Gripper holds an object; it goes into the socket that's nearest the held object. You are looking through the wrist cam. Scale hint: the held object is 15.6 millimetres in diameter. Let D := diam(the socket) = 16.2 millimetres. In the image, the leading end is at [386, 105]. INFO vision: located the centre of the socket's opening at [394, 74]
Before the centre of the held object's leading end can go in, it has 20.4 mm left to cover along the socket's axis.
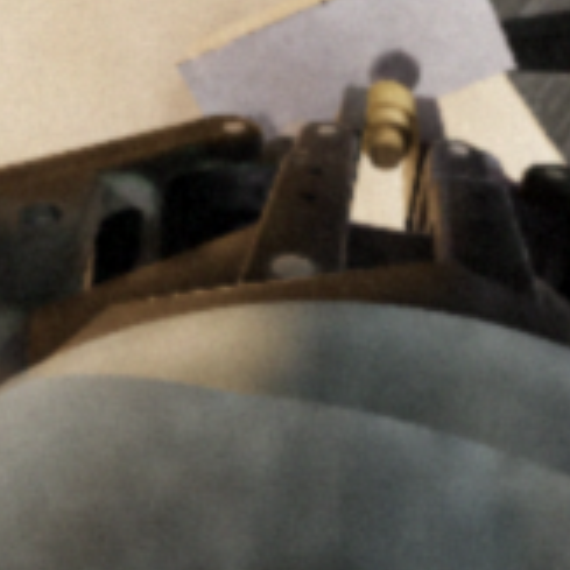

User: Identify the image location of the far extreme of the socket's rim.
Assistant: [395, 98]

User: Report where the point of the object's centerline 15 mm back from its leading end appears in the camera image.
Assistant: [386, 135]

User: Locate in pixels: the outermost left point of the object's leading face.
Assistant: [358, 105]

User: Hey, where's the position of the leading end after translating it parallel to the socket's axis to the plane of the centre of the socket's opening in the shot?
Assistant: [386, 75]

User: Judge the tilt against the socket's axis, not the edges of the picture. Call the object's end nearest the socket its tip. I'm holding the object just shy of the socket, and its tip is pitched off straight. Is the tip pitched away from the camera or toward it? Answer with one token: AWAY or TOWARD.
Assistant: TOWARD

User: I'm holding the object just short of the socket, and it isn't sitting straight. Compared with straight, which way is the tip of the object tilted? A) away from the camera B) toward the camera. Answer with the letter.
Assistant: B

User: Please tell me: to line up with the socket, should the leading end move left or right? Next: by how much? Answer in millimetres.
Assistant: 2.5 mm right
